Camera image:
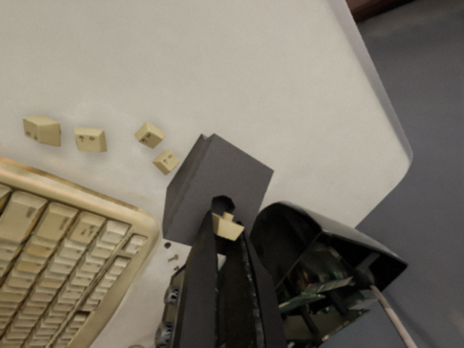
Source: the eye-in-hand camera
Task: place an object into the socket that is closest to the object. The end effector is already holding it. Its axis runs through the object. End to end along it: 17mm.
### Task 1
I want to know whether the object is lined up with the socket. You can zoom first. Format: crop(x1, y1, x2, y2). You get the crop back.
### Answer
crop(160, 150, 260, 250)
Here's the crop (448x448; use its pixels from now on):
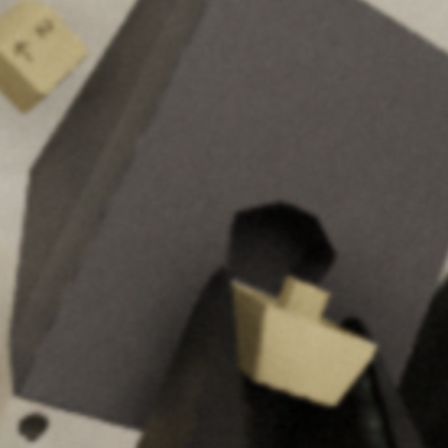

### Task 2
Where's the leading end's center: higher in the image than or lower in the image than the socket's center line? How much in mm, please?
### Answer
lower, 8 mm

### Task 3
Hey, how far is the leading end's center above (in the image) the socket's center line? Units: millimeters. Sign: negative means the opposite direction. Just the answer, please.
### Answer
-8

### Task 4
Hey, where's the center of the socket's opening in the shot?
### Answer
[280, 252]

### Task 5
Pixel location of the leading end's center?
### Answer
[267, 314]

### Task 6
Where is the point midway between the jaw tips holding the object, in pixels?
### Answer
[283, 296]

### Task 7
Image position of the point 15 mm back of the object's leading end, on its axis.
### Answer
[311, 343]

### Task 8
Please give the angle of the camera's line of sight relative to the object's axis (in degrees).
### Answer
27°

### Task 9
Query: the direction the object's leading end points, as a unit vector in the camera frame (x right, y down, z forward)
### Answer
[-0.44, 0.01, 0.90]

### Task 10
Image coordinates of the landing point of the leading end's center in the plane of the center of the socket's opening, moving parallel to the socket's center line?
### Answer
[260, 308]

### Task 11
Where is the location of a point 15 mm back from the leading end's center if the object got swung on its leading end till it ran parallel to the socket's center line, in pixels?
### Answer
[309, 346]
